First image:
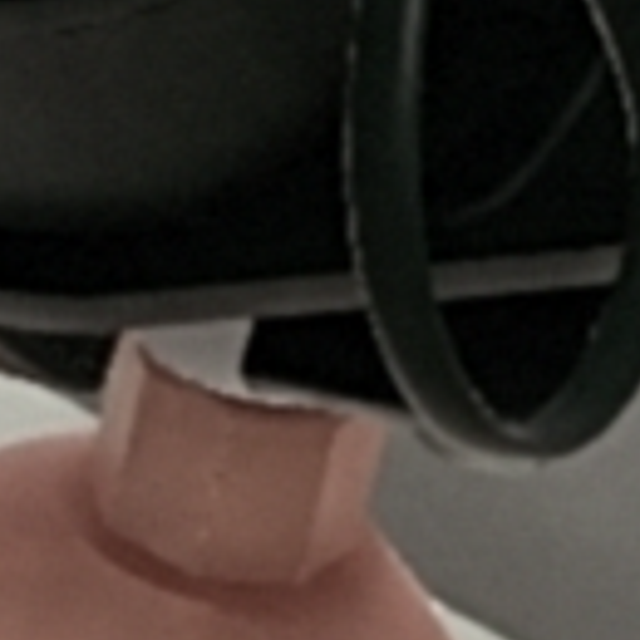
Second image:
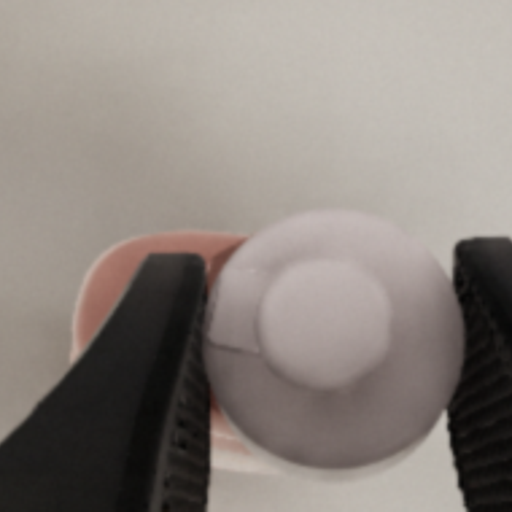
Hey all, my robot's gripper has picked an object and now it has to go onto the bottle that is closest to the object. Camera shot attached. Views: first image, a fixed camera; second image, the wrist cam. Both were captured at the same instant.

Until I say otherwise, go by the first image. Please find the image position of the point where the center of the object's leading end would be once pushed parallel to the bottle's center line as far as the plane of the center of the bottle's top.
[285, 409]
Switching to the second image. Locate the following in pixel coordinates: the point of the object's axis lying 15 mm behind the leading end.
[333, 329]
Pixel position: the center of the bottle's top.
[285, 310]
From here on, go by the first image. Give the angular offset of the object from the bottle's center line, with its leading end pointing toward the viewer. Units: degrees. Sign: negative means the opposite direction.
7
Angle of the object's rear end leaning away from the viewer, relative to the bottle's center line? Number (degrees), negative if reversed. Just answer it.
7
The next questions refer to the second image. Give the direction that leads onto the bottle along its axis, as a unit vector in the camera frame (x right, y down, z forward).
[-0.17, 0.31, 0.94]
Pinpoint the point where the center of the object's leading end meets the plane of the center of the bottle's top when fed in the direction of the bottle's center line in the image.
[321, 367]
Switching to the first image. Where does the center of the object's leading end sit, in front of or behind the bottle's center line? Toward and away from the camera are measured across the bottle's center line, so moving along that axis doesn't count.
In front
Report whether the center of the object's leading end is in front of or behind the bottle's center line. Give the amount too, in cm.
In front, 0.7 cm
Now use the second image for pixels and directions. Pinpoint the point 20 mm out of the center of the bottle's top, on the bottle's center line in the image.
[315, 277]
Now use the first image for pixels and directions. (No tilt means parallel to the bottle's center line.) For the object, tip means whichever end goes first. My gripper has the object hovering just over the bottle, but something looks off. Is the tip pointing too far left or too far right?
Too far right.
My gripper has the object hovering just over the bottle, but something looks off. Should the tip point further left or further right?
Further left.
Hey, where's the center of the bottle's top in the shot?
[262, 350]
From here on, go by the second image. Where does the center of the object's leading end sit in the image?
[331, 361]
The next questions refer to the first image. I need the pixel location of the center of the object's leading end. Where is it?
[303, 339]
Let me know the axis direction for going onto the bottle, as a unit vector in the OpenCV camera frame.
[-0.21, 0.83, 0.52]
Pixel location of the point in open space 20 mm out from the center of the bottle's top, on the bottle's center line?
[320, 117]
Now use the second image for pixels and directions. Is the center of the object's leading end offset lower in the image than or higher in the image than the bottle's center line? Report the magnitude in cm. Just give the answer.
Lower, 0.6 cm
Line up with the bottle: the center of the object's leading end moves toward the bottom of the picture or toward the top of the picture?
Up
